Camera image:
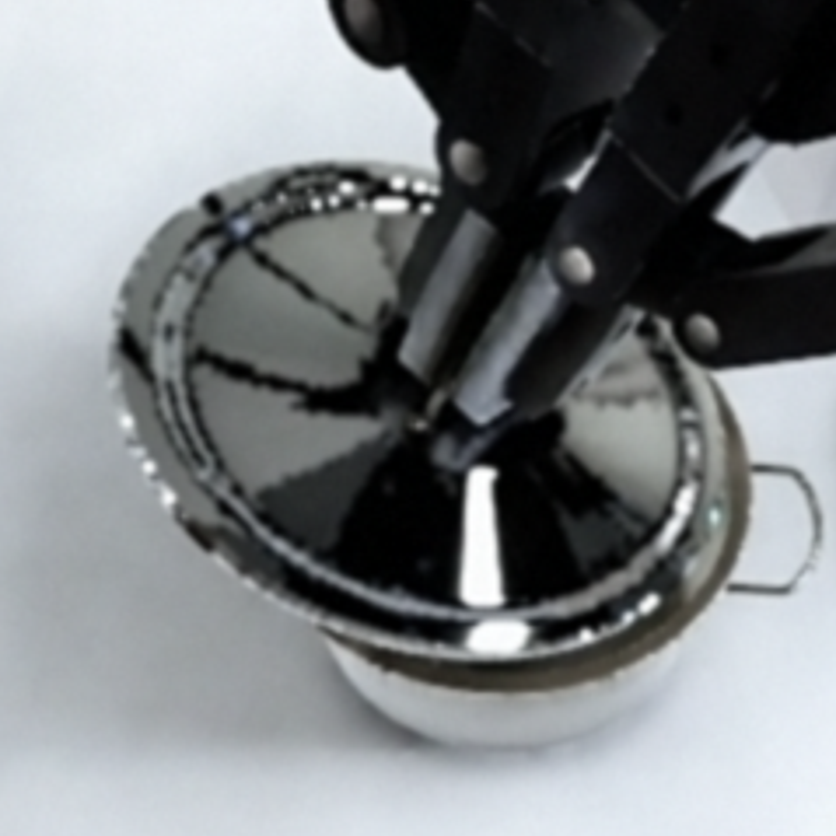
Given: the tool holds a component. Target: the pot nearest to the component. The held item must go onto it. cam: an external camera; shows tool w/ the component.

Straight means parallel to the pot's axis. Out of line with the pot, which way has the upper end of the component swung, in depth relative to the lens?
Away from the lens

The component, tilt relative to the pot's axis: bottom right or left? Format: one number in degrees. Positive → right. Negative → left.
-14.4

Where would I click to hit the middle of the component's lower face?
[464, 399]

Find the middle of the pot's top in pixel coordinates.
[516, 464]

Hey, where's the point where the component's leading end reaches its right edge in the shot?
[720, 443]

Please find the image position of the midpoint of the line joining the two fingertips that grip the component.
[476, 374]

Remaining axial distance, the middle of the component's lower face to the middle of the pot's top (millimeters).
23.6 mm

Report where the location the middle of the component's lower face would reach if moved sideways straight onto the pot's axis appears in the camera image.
[517, 402]

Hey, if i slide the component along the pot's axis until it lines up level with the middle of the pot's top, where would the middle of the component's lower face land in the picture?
[469, 462]
